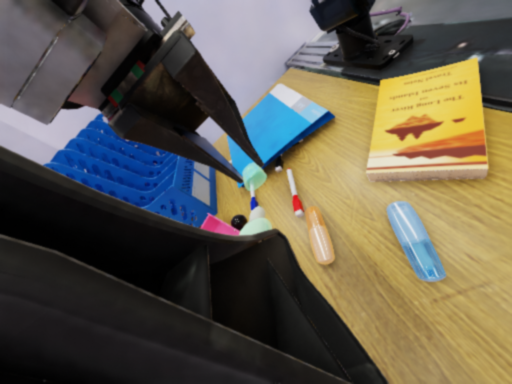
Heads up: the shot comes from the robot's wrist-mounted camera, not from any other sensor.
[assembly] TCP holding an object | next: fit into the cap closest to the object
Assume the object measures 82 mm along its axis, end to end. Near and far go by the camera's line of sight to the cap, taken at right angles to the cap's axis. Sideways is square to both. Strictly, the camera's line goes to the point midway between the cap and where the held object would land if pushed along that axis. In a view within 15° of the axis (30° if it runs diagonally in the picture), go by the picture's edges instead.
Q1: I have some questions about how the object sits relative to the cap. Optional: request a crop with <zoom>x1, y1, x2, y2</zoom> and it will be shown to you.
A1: <zoom>210, 150, 310, 250</zoom>
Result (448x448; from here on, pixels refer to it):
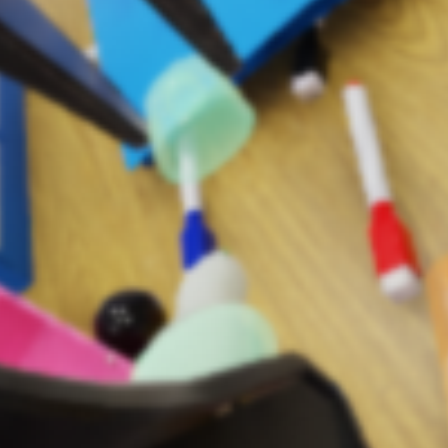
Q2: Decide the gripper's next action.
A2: Tilt the object's tail end 14° right and 8° to the far side, pivoting on its leading end. Shift the object 7.0 mm right and 5.5 mm to the near side. Then push it straight in.
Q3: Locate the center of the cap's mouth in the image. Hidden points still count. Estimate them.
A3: (205, 141)
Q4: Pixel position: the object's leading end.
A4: (218, 255)
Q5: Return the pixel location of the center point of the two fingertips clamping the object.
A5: (178, 396)
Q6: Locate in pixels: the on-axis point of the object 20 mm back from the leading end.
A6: (209, 312)
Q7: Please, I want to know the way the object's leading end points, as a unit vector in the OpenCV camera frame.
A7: [0.08, -0.41, 0.91]
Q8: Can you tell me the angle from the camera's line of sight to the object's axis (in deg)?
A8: 29
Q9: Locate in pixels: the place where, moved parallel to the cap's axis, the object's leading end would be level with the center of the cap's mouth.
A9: (185, 173)
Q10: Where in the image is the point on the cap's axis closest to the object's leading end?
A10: (242, 218)
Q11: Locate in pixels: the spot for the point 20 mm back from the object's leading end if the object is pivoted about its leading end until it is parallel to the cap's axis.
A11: (241, 316)
